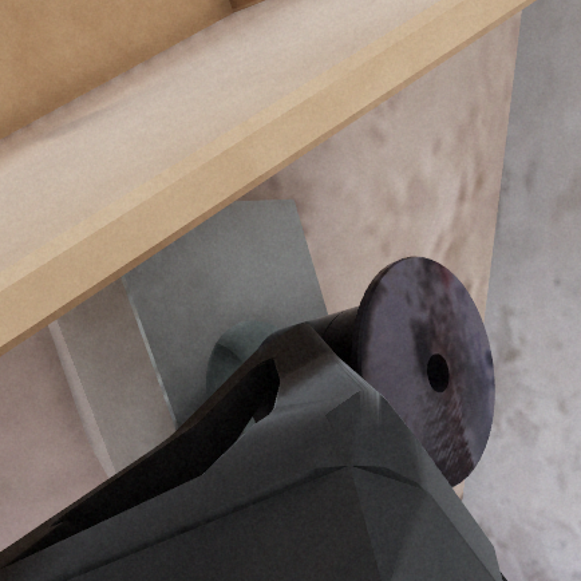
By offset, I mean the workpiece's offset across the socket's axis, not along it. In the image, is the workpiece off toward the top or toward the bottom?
Bottom
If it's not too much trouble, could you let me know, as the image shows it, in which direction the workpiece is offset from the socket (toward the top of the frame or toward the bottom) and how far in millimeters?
Toward the bottom of the frame, 2.6 mm
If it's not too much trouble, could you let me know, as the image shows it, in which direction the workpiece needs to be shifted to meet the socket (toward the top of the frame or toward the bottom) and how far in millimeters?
Toward the top of the frame, 2.6 mm
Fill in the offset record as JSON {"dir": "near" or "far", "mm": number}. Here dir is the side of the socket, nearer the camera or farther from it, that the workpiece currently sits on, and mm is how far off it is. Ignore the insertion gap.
{"dir": "far", "mm": 5.5}
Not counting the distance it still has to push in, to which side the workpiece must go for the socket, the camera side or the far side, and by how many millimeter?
To the camera side, 5.5 mm.
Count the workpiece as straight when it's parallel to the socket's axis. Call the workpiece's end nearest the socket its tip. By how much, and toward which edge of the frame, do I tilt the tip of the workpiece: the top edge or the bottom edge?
2° toward the bottom edge
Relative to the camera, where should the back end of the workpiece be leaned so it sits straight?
Away from the camera
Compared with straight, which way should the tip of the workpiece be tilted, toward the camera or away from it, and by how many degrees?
Toward the camera, 4°
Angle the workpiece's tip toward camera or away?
toward
